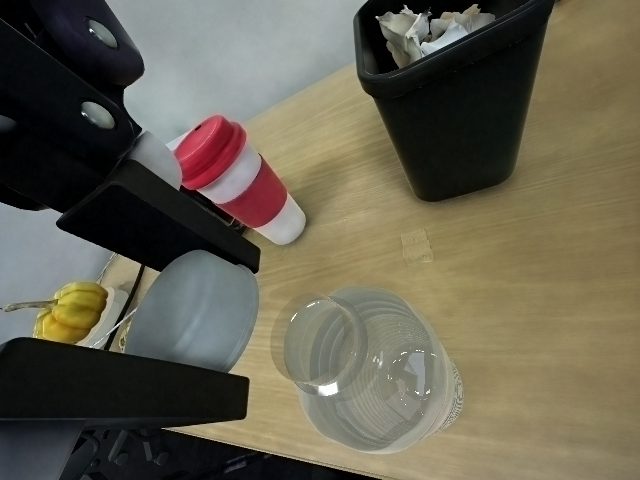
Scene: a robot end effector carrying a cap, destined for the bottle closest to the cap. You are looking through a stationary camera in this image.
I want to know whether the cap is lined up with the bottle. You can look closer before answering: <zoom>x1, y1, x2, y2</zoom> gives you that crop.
<zoom>110, 150, 440, 480</zoom>
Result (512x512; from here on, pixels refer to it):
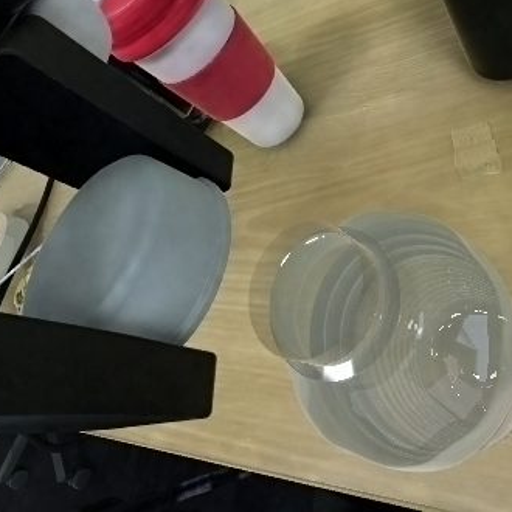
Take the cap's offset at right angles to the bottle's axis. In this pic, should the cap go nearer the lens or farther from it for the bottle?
Nearer
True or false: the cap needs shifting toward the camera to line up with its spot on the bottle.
True
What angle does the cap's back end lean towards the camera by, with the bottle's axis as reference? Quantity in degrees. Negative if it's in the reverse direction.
-4
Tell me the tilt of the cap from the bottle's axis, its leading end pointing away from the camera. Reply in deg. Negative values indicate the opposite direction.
-4
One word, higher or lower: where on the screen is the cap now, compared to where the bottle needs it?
lower
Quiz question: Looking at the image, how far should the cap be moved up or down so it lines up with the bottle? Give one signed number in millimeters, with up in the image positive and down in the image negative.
+4.8 mm
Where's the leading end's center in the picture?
[161, 264]
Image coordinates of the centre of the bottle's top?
[320, 293]
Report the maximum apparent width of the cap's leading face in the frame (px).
212 px
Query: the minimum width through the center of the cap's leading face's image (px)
110 px
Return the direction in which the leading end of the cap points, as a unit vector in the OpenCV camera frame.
[0.53, 0.49, 0.69]
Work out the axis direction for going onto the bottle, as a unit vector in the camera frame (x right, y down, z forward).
[0.48, 0.50, 0.72]
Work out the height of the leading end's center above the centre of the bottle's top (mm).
31.0 mm
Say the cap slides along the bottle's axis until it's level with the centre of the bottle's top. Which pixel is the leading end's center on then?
[276, 303]
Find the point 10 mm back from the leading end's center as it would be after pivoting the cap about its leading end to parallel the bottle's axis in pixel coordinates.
[103, 245]
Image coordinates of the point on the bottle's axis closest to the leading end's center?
[216, 248]
